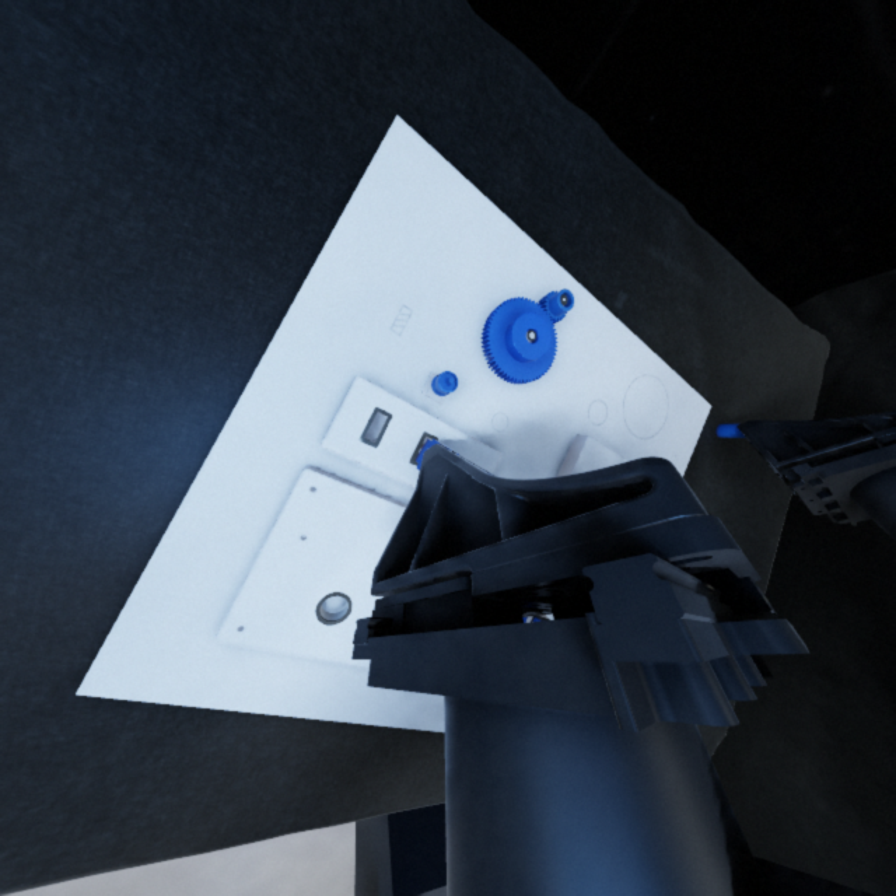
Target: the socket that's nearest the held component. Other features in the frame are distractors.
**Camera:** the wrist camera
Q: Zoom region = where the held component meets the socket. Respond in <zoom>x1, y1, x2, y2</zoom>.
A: <zoom>340, 370, 480, 510</zoom>
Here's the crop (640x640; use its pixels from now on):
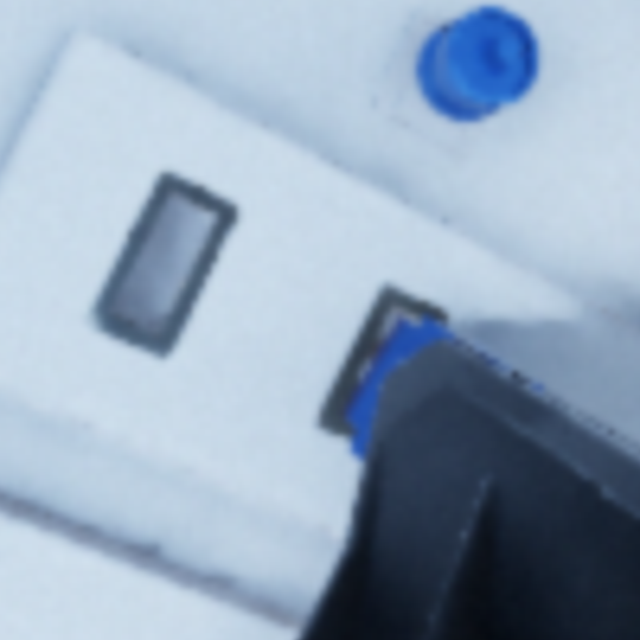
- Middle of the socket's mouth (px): (394, 375)
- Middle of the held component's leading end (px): (392, 375)
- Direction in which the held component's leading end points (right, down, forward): [-0.45, -0.31, 0.84]
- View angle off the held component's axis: 30 degrees

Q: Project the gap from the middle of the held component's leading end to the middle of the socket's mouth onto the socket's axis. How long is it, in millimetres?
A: Can't tell exactly from nearly end-on: about 0 to 19 mm. A side view would help.
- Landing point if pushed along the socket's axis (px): (381, 371)

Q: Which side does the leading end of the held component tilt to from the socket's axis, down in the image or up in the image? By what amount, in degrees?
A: Can't tell exactly from this view: somewhere between 34 degrees up and 21 degrees down. I'd look again from closer, or from another side.

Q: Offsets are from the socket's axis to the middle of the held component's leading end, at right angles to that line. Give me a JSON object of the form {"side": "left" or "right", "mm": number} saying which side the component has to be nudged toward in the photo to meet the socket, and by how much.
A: {"side": "right", "mm": 2.0}

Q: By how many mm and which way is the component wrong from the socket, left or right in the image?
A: 2.0 mm left
